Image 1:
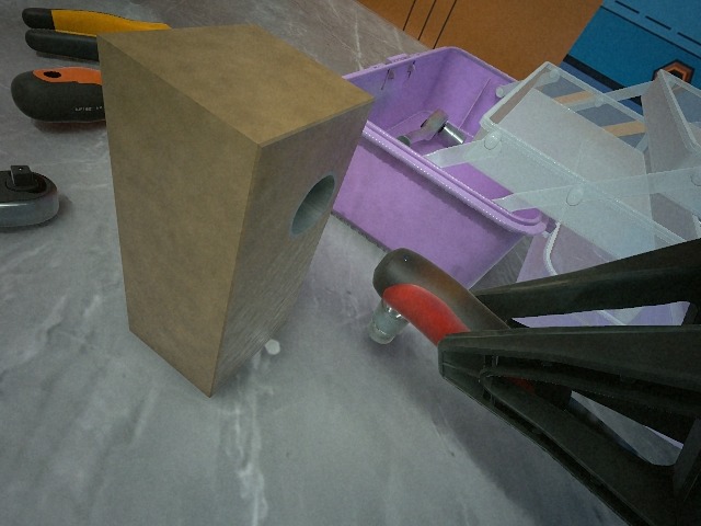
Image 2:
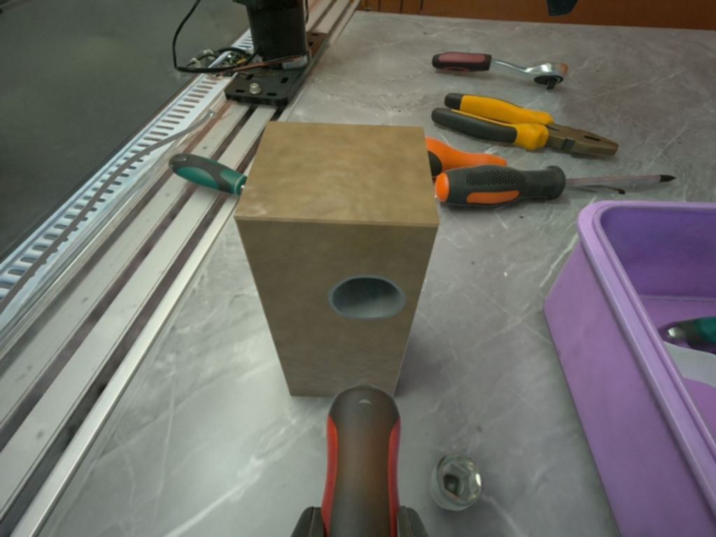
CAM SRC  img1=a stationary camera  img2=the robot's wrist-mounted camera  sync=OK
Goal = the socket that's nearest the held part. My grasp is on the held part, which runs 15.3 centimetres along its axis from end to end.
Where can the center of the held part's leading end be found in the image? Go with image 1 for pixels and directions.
(381, 260)
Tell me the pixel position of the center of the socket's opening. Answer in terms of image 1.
(314, 205)
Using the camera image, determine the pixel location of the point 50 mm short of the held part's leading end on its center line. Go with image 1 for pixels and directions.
(505, 363)
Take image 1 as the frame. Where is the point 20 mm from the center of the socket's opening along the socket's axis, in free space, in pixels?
(362, 239)
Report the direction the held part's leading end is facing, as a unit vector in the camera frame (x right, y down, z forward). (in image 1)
[-0.76, -0.64, 0.11]
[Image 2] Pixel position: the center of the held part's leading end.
(365, 388)
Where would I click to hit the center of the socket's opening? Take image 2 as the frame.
(366, 299)
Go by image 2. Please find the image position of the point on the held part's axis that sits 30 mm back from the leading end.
(360, 515)
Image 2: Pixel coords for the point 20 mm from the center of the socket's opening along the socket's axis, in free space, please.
(366, 355)
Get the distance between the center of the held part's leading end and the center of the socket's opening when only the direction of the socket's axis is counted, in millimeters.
28.9 mm
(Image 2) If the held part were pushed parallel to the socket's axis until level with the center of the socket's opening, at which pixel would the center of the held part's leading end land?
(366, 303)
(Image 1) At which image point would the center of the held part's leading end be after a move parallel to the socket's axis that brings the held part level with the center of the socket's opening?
(312, 211)
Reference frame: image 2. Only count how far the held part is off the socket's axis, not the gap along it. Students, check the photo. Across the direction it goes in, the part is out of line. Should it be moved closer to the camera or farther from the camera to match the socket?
Closer
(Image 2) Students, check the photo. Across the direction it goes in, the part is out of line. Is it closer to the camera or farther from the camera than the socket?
Farther
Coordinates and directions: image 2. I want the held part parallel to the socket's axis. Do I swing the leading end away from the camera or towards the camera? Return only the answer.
away
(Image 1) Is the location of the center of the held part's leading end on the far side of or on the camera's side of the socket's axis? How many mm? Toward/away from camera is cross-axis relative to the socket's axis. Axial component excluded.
far side, 1.5 mm
